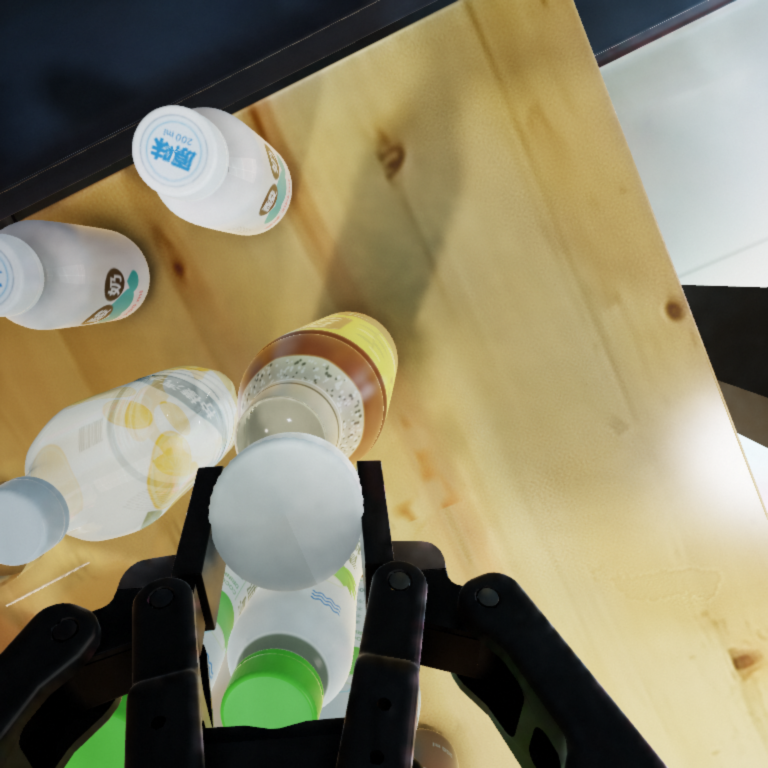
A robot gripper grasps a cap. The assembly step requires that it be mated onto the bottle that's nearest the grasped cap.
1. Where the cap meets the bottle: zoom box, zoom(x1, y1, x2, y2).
zoom(180, 350, 440, 610)
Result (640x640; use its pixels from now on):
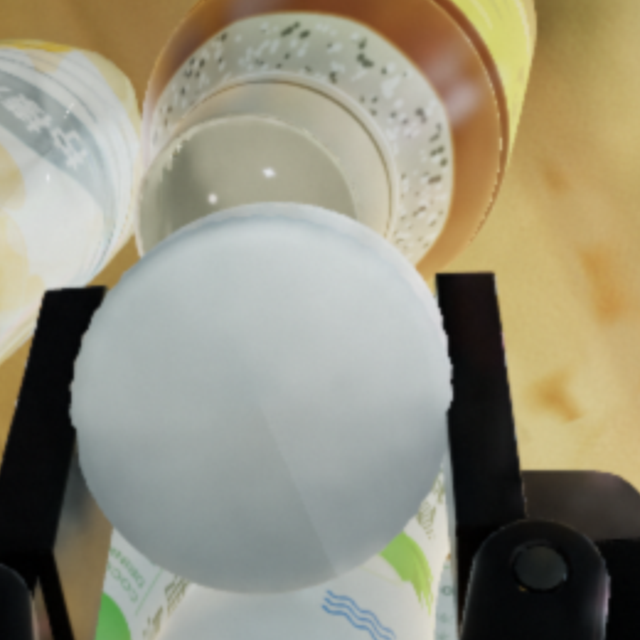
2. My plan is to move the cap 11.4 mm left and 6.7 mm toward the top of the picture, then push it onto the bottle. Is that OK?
Not yet. Swing the cap's back end 6° left and 10° toward the bottom of the picture, pivoting on its leading end. Then make that move, and push it straight on.
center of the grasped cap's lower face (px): [276, 378]
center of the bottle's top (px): [250, 225]
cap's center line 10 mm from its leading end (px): [266, 396]
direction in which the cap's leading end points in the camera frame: [-0.05, 0.01, 1.00]
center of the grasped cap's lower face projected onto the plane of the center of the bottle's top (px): [335, 274]
